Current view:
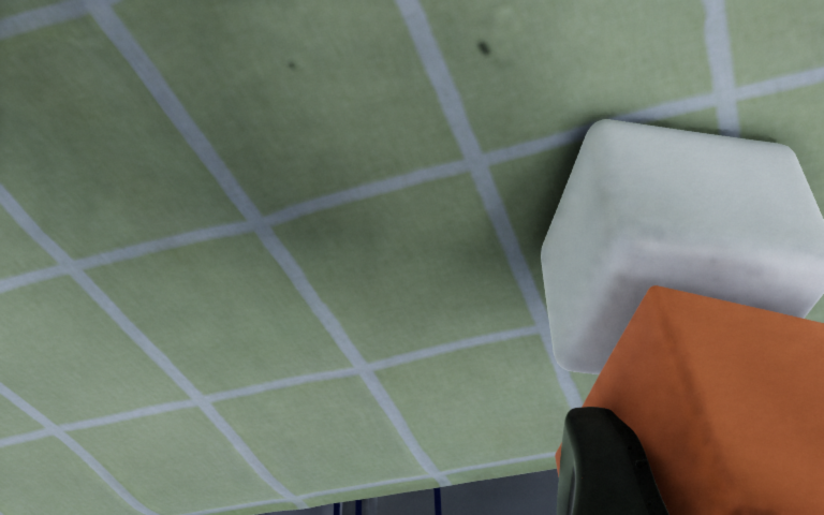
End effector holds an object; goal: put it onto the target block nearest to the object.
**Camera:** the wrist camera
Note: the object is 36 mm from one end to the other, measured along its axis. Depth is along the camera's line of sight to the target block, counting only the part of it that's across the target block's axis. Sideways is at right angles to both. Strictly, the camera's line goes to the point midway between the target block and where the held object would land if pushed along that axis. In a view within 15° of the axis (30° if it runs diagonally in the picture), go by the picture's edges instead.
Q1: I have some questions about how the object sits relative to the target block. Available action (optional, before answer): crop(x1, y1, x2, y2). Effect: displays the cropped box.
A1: crop(344, 35, 824, 515)
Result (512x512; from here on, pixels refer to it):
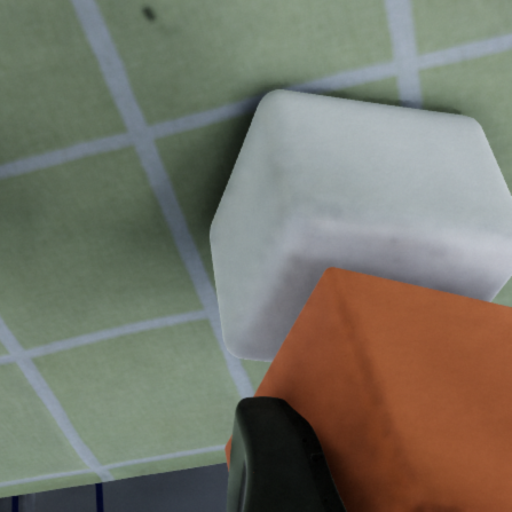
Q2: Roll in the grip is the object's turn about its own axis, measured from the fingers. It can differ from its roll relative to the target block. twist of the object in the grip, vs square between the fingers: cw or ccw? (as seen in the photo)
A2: cw
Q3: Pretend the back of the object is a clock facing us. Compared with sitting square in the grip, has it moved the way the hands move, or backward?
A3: It has moved the way the hands move, 15.6°.
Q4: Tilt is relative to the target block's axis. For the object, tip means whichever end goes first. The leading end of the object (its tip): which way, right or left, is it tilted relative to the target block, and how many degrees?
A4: Left, 4.8°
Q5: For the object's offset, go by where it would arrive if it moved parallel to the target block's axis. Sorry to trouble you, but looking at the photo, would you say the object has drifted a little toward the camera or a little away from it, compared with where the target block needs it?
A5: away
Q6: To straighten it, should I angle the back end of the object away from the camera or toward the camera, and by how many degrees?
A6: Away from the camera, 9.1 degrees
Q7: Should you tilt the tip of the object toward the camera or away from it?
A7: toward
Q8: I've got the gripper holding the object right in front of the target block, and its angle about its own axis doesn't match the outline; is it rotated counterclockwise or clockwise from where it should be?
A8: It's rotated 6.4° clockwise from where it should be.
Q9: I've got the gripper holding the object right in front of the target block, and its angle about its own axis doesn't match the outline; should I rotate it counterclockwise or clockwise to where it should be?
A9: Rotate it 6.4° counterclockwise.
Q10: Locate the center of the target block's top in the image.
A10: (370, 311)
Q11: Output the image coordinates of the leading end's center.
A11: (389, 385)
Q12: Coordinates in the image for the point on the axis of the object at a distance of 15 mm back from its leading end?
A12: (423, 475)
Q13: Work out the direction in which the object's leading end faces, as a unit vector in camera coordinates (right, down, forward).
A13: [-0.01, -0.61, 0.80]
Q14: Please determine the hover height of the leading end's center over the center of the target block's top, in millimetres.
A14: 9.1 mm
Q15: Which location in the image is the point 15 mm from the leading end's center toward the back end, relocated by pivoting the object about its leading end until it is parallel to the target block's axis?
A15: (415, 487)
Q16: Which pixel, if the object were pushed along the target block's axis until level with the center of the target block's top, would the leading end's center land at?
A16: (375, 331)
